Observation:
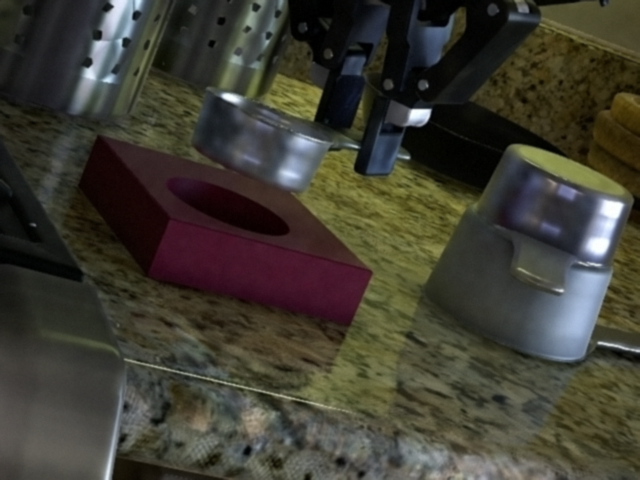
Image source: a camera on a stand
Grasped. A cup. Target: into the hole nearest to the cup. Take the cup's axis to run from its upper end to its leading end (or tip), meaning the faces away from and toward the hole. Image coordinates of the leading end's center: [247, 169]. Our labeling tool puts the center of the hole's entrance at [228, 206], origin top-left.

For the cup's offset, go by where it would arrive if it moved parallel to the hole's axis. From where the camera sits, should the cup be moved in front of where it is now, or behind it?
in front

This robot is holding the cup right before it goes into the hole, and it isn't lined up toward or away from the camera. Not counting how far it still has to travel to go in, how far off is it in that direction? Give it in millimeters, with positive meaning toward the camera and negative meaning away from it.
-3.6 mm

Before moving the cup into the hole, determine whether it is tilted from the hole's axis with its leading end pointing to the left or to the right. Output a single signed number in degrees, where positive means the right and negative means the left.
-1

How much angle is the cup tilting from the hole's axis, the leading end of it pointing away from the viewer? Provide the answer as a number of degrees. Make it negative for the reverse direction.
-5
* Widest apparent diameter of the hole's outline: 133 px
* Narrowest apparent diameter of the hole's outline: 32 px
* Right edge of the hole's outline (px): [289, 231]
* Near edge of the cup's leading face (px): [244, 176]
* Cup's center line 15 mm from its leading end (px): [260, 137]
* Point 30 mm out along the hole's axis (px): [253, 143]
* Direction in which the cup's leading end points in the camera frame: [-0.40, 0.91, 0.15]
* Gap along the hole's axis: 17.5 mm
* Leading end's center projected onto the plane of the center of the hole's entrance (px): [232, 205]
